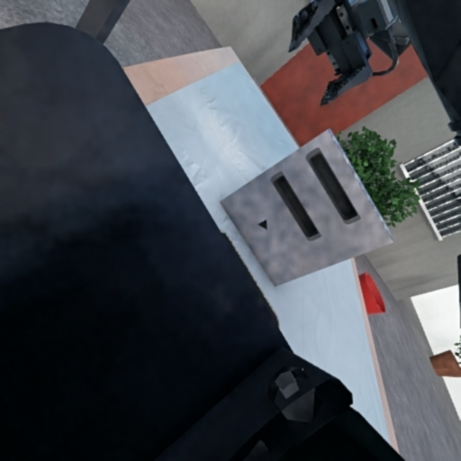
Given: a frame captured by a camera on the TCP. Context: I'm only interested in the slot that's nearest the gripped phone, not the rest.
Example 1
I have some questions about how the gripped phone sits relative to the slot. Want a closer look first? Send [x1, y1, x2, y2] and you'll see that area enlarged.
[160, 130, 380, 350]
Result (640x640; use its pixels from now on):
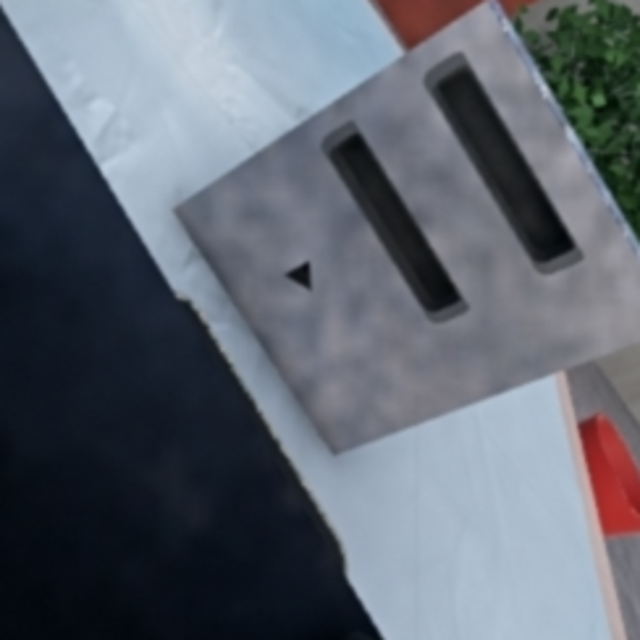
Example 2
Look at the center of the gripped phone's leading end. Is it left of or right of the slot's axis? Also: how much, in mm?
1.6 mm left
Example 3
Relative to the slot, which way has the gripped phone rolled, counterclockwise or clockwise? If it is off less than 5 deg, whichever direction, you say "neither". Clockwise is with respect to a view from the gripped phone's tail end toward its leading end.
neither
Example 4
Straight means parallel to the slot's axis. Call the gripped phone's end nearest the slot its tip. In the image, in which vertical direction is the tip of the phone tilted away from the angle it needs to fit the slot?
Down
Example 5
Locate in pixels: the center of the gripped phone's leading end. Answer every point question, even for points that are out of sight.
(256, 428)
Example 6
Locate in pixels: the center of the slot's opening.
(394, 225)
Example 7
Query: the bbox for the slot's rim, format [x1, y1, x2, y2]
[329, 133, 459, 312]
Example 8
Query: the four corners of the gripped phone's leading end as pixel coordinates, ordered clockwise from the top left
(162, 310), (193, 293), (349, 547), (315, 558)
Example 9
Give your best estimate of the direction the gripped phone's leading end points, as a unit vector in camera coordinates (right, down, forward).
[0.40, -0.30, 0.87]
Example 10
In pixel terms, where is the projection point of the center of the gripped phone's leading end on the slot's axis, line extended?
(262, 431)
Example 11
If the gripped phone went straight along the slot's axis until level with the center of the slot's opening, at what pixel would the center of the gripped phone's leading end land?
(390, 224)
